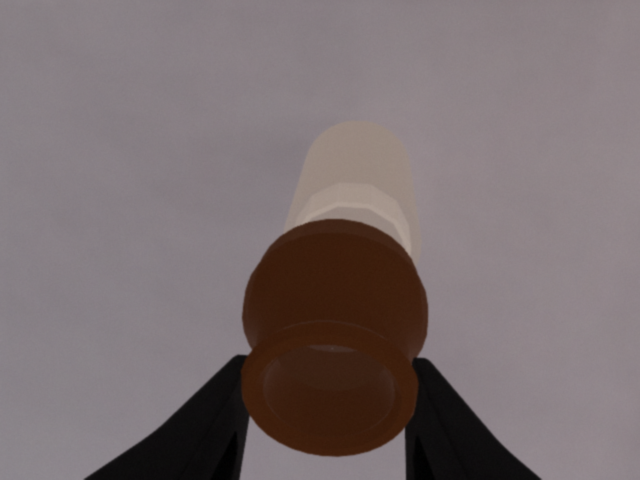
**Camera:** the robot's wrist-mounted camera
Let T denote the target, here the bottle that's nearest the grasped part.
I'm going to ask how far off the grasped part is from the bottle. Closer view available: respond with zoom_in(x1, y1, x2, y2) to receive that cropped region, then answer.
zoom_in(130, 90, 520, 480)
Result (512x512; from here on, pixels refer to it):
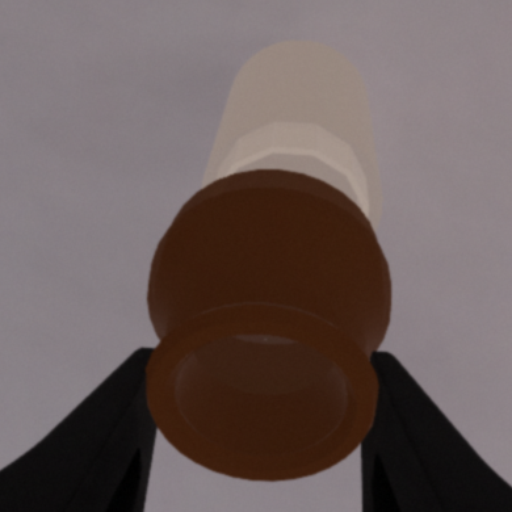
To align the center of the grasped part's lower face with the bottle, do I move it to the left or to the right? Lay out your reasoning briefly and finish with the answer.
Leading end at [271, 263], bottle at [289, 218]
Gap along the axis ≈ 27.6 mm
Pushed straight on, it lands at [279, 189]
Its miss has a component of 12.2 px to the left
Scale that way ≈ 4.64 px/mm
Offset = 12.2 / 4.64 = 2.6 mm
=> Right
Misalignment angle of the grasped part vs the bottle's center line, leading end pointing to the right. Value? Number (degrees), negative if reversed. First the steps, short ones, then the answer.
Leading end at [271, 263]
30 mm back along its center line: [261, 386]
If it were straight, that would be at [258, 382]
The difference has a component of 3.2 px to the right
At about 6.98 px/mm, that's 3.2 / 6.98 = 0.5 mm
Its tail end leans asin(0.5 / 30) = 1° that way, so its leading end points to the left
=> -1
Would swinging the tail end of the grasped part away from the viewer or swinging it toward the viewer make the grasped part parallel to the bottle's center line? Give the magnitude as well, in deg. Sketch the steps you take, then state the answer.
If it were straight, the grasped part would be seen about 35° from end-on
It's seen about 36° from end-on
Its tail end leans 36 - 35 = 1° away from the viewer, so its leading end points toward the viewer
=> 1° toward
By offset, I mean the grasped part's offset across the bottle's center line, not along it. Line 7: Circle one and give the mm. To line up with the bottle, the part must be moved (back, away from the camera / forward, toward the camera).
Back, away from the camera, 6.8 mm
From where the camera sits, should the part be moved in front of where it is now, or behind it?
behind
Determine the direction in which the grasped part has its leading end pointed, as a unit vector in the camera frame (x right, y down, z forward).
[0.08, -0.51, 0.86]
